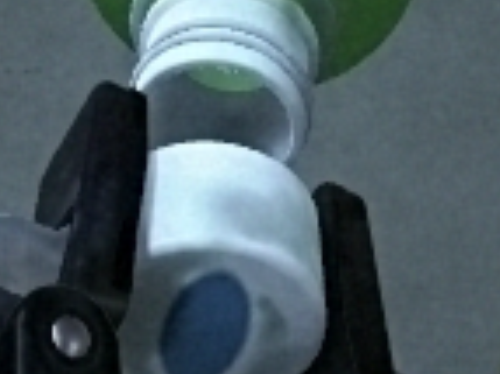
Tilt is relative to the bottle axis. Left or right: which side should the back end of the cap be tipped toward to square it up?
Left
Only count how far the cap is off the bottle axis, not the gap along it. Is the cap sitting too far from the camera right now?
Yes
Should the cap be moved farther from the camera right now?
No
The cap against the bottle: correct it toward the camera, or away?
toward the camera
